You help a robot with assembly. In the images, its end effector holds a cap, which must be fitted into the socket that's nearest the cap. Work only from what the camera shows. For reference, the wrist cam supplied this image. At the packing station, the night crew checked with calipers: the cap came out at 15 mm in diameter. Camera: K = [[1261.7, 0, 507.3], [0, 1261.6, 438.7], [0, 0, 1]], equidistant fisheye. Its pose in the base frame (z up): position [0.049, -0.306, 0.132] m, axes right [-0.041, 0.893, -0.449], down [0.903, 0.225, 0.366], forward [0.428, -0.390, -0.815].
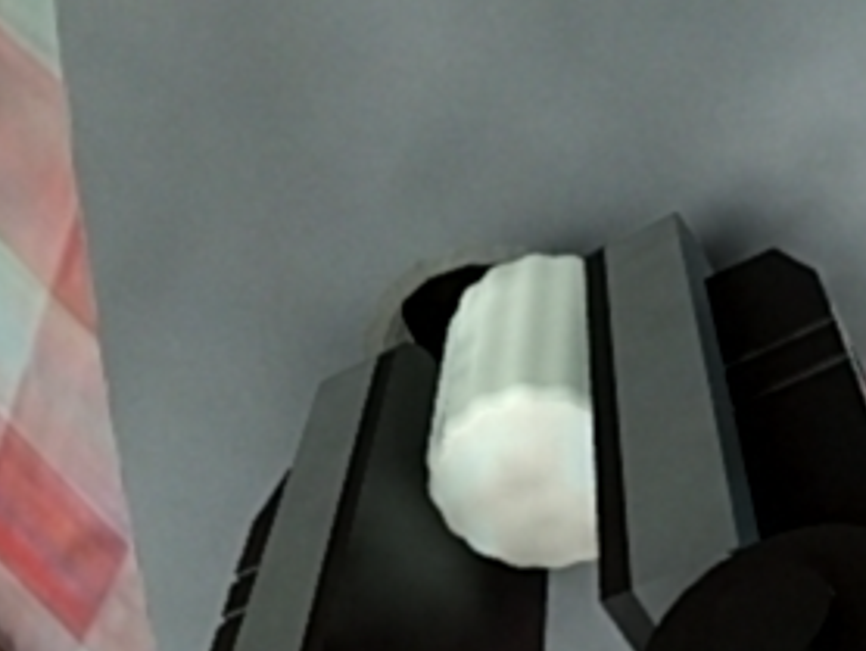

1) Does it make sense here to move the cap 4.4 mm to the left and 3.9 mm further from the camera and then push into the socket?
Not yet. Swing the cap's rear end 3° nearer to the camera, pivoting on its leading end. Then make that move, and push it straight in.
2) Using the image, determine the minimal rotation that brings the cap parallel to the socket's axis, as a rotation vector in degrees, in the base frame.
[0, -3, 1]
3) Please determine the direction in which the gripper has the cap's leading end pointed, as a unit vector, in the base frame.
[-0.17, -0.39, -0.90]
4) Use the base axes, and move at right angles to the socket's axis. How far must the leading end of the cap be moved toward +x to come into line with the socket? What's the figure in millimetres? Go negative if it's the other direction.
3.7
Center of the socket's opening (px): (491, 362)
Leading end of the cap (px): (550, 339)
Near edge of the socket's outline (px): (499, 262)
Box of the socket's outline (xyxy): [383, 263, 600, 454]
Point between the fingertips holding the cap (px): (564, 451)
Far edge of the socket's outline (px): (483, 455)
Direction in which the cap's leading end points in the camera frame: [0.06, -0.57, 0.82]
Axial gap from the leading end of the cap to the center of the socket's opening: 2.6 mm
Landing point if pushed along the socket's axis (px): (551, 323)
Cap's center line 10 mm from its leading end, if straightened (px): (547, 406)
